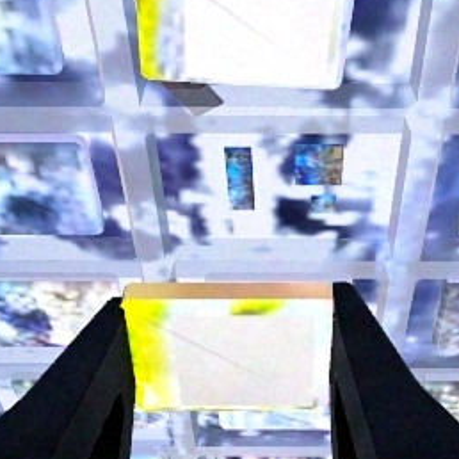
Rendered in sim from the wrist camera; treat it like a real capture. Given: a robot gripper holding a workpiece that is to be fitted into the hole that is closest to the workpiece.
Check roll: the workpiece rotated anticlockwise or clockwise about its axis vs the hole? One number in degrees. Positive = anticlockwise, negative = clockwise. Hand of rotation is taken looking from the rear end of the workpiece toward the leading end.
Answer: 0

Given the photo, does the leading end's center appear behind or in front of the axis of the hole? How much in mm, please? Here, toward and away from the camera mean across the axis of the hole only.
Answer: in front, 4.4 mm

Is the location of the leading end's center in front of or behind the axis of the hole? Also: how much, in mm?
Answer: in front, 4.4 mm

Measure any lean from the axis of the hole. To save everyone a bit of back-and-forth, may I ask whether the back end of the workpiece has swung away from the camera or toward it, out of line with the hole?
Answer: Toward

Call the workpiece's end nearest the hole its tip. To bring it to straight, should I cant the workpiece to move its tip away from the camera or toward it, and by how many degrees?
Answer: Tip toward the camera, 9°

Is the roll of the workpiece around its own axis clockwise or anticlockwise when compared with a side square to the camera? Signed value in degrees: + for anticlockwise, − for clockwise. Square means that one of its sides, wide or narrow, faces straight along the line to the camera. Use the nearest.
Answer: 4
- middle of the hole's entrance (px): (278, 202)
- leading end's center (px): (232, 336)
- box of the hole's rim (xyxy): [143, 132, 412, 261]
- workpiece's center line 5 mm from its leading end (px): (231, 360)
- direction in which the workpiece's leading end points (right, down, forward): [-0.01, -0.65, 0.76]
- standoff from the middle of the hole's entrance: 32.7 mm
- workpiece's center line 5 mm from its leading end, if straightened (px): (231, 363)
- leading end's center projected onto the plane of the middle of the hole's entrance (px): (239, 185)
